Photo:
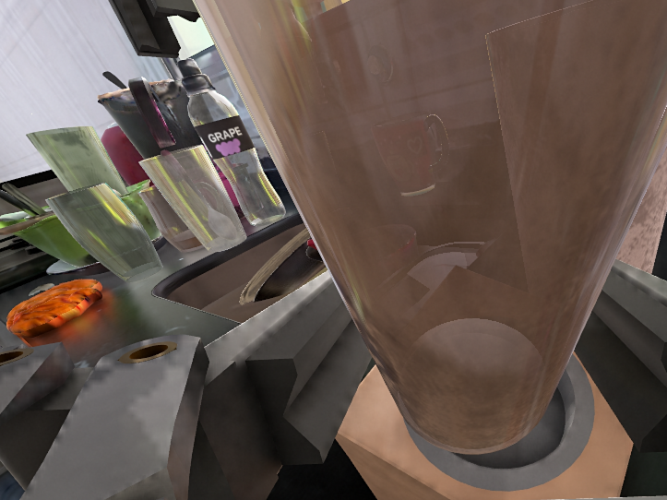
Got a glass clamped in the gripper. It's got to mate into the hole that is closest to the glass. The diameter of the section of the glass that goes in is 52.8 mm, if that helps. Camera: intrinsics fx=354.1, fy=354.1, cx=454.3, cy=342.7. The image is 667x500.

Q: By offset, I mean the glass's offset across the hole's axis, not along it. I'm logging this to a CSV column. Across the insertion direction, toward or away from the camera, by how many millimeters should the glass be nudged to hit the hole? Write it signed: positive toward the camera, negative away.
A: -2

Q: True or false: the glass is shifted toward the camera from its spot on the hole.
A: True

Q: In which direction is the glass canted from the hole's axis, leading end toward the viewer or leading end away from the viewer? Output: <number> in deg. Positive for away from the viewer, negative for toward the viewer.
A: -3

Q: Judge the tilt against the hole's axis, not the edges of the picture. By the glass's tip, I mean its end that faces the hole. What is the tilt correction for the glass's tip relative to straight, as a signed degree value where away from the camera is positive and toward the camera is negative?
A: +3°

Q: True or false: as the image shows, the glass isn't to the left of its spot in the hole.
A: False

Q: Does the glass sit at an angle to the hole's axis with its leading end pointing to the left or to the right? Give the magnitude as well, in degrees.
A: 4° right

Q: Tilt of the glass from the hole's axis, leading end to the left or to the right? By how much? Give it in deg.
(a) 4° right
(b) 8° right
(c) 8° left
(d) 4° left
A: a
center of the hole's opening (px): [496, 390]
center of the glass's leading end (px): [471, 383]
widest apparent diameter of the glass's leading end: 150 px
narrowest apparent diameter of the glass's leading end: 127 px
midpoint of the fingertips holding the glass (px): [468, 295]
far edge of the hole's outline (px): [505, 329]
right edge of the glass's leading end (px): [547, 394]
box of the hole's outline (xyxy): [419, 329, 575, 468]
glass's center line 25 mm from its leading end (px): [470, 336]
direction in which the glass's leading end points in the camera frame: [0.05, 0.63, 0.77]
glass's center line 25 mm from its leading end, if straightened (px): [476, 340]
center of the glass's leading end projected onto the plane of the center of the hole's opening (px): [471, 390]
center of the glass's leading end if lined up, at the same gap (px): [498, 383]
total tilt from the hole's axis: 5°
